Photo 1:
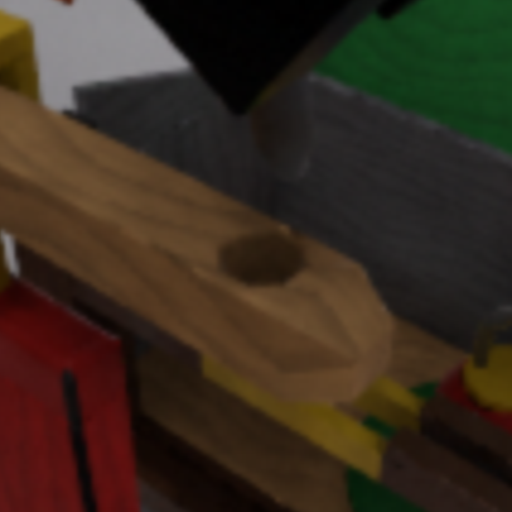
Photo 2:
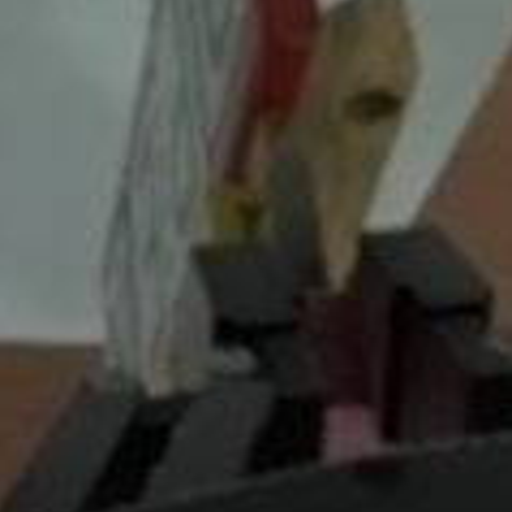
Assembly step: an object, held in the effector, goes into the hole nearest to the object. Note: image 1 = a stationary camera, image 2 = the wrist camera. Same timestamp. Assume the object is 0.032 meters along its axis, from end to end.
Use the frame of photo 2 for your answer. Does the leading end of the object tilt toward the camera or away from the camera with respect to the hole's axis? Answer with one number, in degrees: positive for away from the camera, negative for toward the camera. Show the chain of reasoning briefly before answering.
If it were straight, the object would be seen about 58° from end-on
It's seen about 67° from end-on
Its back end leans 67 - 58 = 9° away from the camera, so its leading end points toward the camera
So: -9
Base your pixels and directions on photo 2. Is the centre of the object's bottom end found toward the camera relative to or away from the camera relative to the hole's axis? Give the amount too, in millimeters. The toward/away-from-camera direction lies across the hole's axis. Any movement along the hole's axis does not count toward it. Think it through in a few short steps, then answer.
Photo 2: leading end at (283, 141), hole at (368, 106)
Photo 1: leading end at (291, 176), hole at (261, 257)
Let g be the gap along the axis, d the offset away from photo 2's camera, and s the offset to the right in photo 2
s ≈ -9.2 mm
In photo 2 it looks 1.8 mm out along the axis: 0.85 g + 0.53 d + 0.01 s = 1.8
In photo 1 it looks 2.4 mm across the axis (right is positive): -0.91 d - 0.42 s = 2.4
Solving: g = 1.2 mm, d = 1.6 mm
So: Away, 1.6 mm
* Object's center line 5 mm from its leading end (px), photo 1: (283, 124)
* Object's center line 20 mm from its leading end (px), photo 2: (308, 321)
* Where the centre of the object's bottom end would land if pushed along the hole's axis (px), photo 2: (282, 131)
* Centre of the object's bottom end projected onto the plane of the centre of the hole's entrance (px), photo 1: (290, 189)
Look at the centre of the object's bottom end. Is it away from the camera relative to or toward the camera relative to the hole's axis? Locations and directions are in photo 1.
Away
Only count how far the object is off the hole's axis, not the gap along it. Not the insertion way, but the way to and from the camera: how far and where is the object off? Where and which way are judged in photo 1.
9.1 mm too far from the camera
